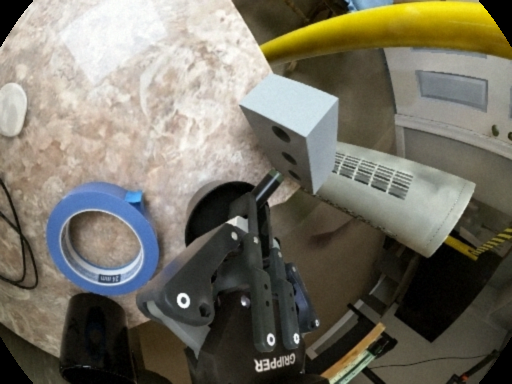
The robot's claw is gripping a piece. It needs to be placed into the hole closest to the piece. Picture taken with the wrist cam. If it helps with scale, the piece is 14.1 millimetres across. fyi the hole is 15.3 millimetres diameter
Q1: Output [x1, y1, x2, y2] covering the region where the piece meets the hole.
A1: [210, 120, 310, 220]
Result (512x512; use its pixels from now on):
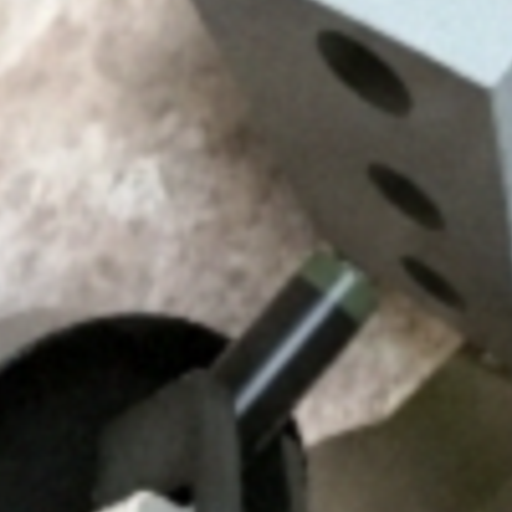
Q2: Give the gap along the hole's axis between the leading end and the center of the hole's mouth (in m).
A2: 0.0123 m
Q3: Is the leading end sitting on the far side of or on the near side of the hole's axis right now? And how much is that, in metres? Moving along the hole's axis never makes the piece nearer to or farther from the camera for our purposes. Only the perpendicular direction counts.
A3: Can't tell exactly from this view: probably between 0.0040 m to the far side and 0.0160 m to the far side. I'd look again from closer, or from another side.
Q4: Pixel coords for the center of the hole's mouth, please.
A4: (405, 197)
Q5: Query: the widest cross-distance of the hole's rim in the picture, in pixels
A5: 101 px
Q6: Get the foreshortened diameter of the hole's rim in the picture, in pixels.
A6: 30 px
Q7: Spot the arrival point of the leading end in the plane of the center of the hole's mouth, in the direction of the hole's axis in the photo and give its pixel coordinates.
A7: (400, 212)
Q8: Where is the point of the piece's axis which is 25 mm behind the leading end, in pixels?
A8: (250, 392)
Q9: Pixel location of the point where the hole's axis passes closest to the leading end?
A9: (355, 257)
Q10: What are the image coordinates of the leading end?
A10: (352, 269)
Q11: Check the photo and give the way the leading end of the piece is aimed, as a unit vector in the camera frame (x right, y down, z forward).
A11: [0.64, -0.77, 0.03]
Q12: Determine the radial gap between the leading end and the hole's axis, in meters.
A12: 0.0082 m
